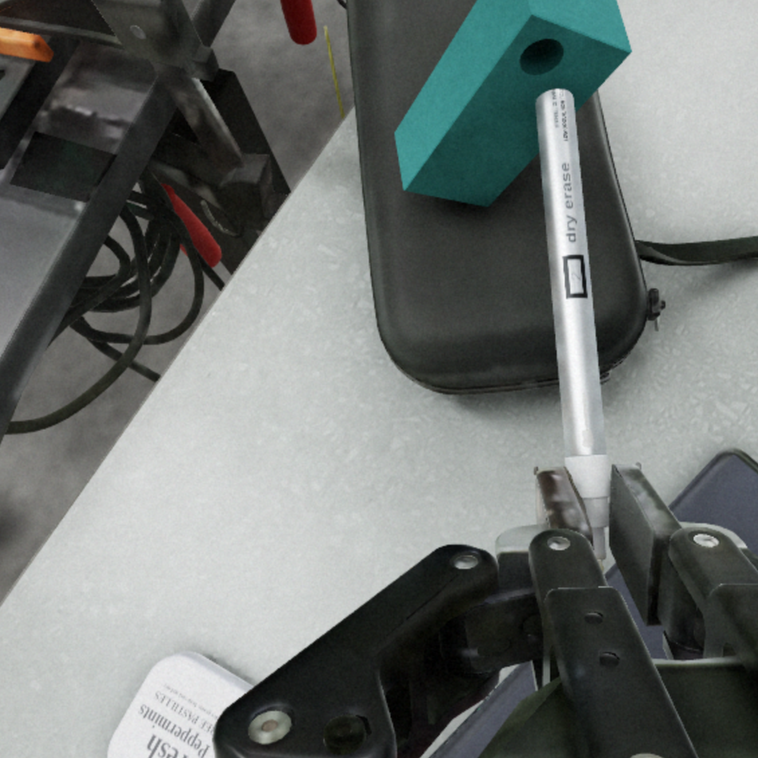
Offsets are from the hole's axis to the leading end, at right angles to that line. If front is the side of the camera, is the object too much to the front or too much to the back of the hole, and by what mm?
Too much to the back, 2.7 mm.
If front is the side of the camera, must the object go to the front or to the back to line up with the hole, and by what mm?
To the front, 2.7 mm.
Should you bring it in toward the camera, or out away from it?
In toward the camera
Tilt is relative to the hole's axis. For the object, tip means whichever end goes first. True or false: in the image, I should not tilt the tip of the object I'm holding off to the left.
False
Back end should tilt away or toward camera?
toward
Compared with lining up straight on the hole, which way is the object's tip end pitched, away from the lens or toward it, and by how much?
Toward the lens, 8°
